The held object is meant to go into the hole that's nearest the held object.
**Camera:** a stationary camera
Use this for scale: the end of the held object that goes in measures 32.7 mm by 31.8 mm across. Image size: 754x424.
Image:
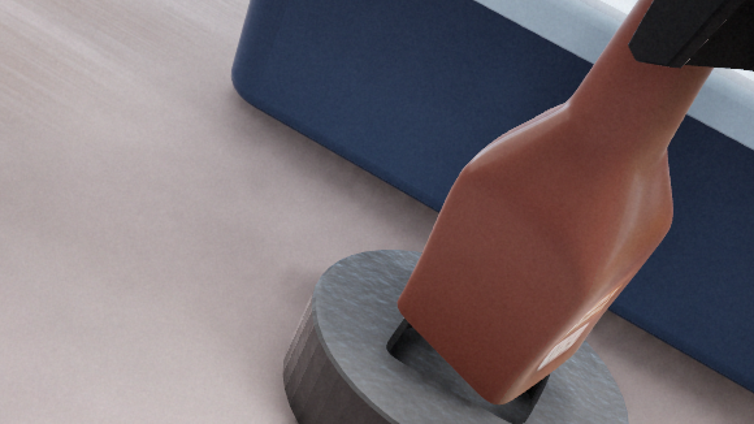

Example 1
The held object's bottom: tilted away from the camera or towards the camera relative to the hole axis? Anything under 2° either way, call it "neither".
away

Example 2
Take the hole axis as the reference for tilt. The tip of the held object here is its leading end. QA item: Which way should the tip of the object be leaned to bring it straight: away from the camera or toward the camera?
The tip should be leaned 13° toward the camera.

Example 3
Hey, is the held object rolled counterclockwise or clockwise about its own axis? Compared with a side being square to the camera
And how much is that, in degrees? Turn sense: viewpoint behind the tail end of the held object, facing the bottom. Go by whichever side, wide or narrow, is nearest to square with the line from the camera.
17° clockwise

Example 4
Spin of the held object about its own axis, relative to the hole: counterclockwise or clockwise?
clockwise

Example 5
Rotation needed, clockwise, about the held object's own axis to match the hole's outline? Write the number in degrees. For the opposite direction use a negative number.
-18

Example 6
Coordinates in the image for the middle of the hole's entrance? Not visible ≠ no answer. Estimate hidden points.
(473, 353)

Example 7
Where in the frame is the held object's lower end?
(488, 327)

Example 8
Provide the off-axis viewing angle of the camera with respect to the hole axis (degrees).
59

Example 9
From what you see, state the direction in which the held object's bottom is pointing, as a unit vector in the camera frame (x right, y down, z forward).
[-0.34, 0.68, 0.65]

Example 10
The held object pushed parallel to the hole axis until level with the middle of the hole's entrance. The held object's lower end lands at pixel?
(474, 353)

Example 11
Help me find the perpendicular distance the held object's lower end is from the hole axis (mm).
0.2
